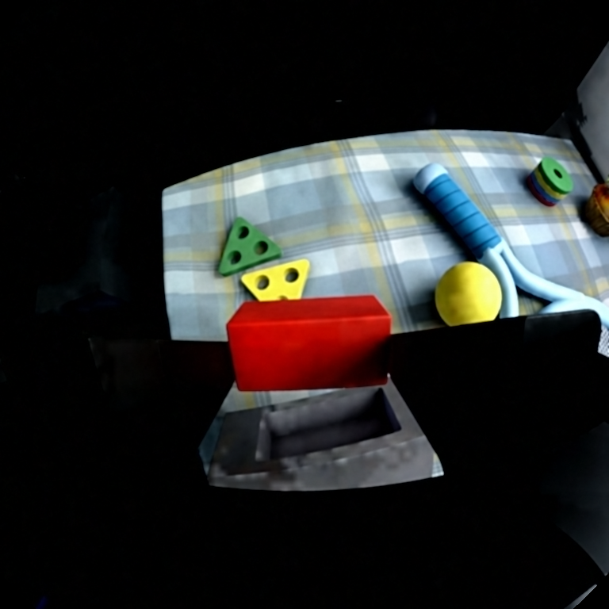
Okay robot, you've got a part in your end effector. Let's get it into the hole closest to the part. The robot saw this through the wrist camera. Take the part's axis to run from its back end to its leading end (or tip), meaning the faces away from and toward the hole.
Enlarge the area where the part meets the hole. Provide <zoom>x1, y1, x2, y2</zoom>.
<zoom>170, 240, 470, 540</zoom>
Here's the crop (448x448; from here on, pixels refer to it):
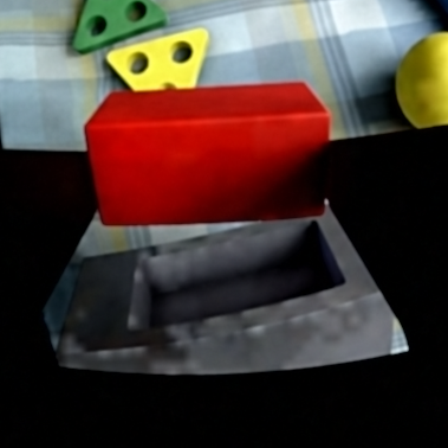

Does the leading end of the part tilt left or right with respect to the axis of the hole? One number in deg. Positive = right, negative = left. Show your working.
Leading end at (212, 197)
20 mm back along its center line: (208, 133)
If it were straight, that would be at (195, 135)
The difference has a component of 13.4 px right
At about 3.73 px/mm, that's 13.4 / 3.73 = 3.6 mm
Its back end leans asin(3.6 / 20) = 10° that way, so its leading end points left
Answer: -10

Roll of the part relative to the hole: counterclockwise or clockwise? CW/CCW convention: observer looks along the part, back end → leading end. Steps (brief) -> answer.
Across its leading end, its midline runs from (111, 200) to (313, 190)
Matched to the hole, that would run from (110, 203) to (312, 188)
So it's rolled about 3° clockwise
Answer: clockwise

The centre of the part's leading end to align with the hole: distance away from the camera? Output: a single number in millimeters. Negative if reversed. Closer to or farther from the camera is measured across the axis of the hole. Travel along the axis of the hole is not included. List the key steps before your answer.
Leading end at (212, 197), hole at (230, 274)
Gap along the axis ≈ 26.8 mm
Pushed straight in, it lands at (231, 265)
Its miss has a component of 8.1 px farther from the camera
Scale that way ≈ 2.04 px/mm
Offset = 8.1 / 2.04 = 4.0 mm
Answer: -4.0

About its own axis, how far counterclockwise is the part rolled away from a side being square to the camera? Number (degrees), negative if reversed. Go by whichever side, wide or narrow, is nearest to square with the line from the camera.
-1
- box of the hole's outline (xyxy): [127, 219, 347, 331]
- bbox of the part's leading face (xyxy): [100, 168, 325, 228]
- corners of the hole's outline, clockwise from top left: (136, 260), (316, 219), (347, 283), (127, 331)
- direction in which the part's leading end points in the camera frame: [0.06, 0.95, 0.29]
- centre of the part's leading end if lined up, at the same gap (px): (210, 205)
